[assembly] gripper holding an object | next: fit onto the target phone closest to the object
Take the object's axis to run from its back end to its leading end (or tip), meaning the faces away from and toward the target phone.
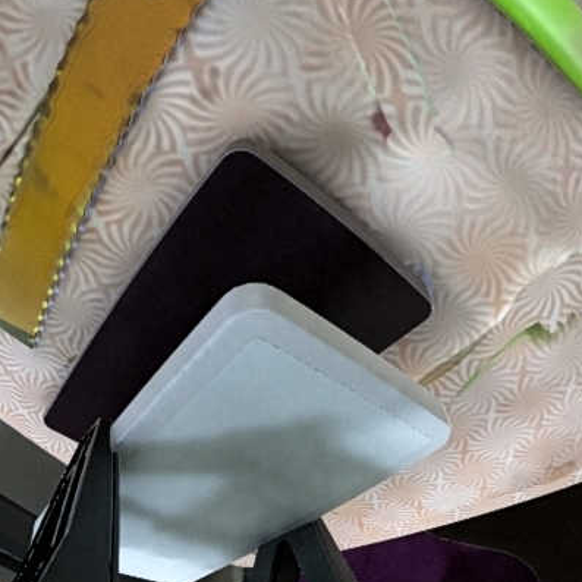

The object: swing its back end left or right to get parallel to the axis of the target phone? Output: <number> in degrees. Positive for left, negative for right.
9
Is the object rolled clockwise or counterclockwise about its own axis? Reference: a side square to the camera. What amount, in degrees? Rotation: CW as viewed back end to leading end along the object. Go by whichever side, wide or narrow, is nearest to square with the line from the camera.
clockwise, 33 degrees
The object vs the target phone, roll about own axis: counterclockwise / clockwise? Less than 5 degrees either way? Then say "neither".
neither
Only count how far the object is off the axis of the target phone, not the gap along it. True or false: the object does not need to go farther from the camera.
False
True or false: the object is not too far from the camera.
True
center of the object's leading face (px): [200, 481]
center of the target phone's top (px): [197, 376]
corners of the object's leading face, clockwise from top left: [247, 266], [451, 406], [182, 567], [30, 526]
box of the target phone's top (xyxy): [37, 136, 443, 494]
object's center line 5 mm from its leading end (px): [200, 499]
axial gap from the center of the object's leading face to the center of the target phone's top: 45 mm
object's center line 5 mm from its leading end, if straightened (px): [197, 499]
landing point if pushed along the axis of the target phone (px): [224, 358]
